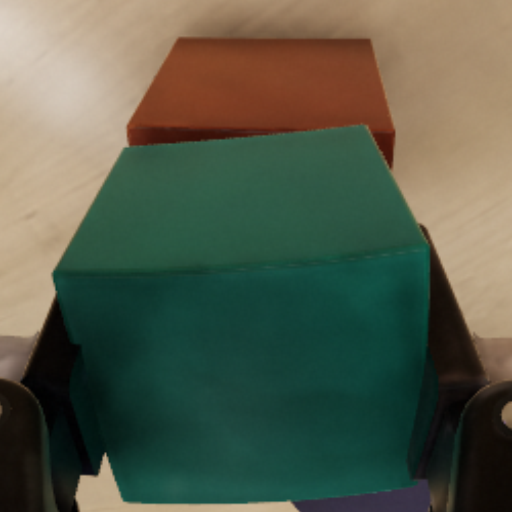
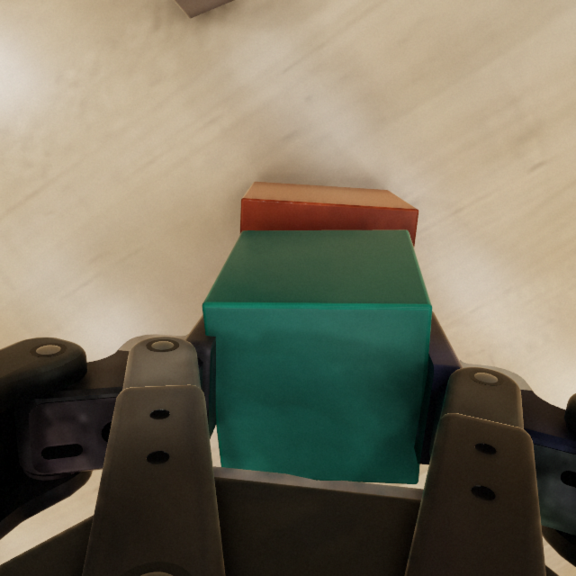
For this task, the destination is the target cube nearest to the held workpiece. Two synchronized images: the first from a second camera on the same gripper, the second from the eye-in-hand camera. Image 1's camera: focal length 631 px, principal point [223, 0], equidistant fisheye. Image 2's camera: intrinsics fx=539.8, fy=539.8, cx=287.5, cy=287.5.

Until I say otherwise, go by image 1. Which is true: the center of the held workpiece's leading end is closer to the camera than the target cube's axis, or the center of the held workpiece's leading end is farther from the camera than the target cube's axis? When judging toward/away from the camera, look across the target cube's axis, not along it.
closer
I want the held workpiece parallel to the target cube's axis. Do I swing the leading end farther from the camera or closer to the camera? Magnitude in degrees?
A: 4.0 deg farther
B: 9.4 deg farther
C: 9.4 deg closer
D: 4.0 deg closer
C
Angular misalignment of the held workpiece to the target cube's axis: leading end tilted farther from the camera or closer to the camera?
farther
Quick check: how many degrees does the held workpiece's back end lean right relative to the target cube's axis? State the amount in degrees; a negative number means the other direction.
3.4
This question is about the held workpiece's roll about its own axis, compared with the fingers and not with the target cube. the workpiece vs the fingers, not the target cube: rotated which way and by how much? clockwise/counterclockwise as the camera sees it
counterclockwise, 5.5°
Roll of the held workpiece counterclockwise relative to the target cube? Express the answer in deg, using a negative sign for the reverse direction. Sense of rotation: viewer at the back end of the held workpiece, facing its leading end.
5.4
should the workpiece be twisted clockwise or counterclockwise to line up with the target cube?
clockwise
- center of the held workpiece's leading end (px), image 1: [256, 244]
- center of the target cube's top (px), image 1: [260, 239]
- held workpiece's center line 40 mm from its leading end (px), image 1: [253, 383]
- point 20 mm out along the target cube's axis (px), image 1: [250, 307]
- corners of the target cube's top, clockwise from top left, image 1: [123, 124], [397, 128], [375, 327], [149, 318]
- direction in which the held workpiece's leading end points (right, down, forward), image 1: [0.06, -0.13, 0.99]
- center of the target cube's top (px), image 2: [323, 290]
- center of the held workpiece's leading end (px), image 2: [324, 304]
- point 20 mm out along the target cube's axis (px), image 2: [327, 312]
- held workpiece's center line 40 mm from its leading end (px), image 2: [319, 387]
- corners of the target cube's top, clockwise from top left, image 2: [240, 197], [420, 208], [399, 374], [234, 365]
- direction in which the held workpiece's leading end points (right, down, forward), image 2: [0.09, -0.42, 0.90]
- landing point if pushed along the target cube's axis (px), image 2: [323, 299]
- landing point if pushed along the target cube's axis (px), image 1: [258, 228]
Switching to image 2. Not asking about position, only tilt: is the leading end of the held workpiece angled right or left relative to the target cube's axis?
right
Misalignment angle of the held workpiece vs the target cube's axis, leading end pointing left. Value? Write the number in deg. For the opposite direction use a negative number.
-6.6
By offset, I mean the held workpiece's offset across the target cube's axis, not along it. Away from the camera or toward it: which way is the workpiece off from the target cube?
away
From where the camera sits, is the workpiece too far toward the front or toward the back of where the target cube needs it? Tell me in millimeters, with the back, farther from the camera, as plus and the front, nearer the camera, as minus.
+3 mm
